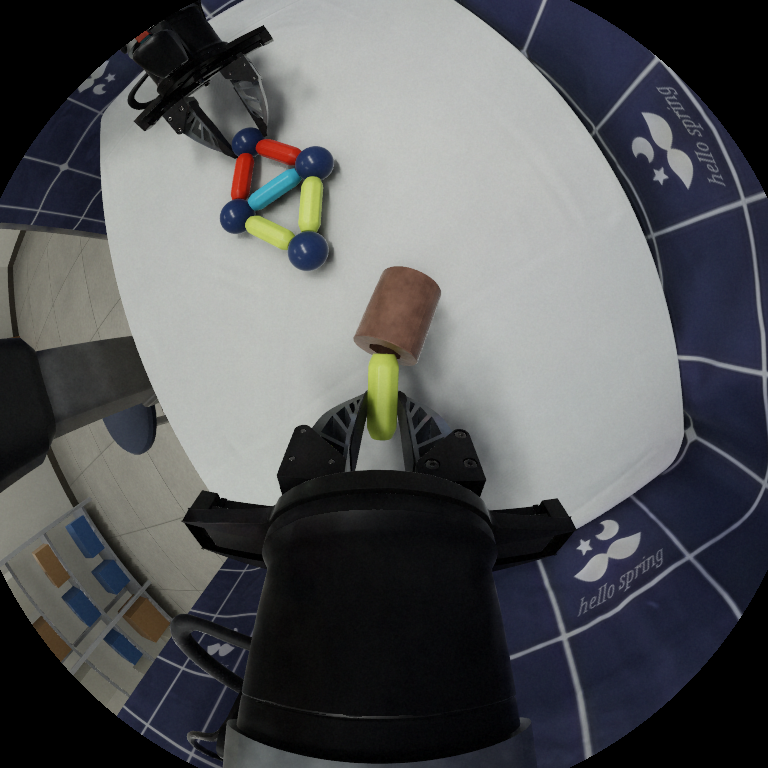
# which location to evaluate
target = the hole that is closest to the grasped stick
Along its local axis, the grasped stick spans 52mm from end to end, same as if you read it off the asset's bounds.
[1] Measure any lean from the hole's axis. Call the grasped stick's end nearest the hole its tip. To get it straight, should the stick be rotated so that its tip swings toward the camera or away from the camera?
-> Away from the camera

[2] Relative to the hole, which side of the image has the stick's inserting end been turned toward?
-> Left
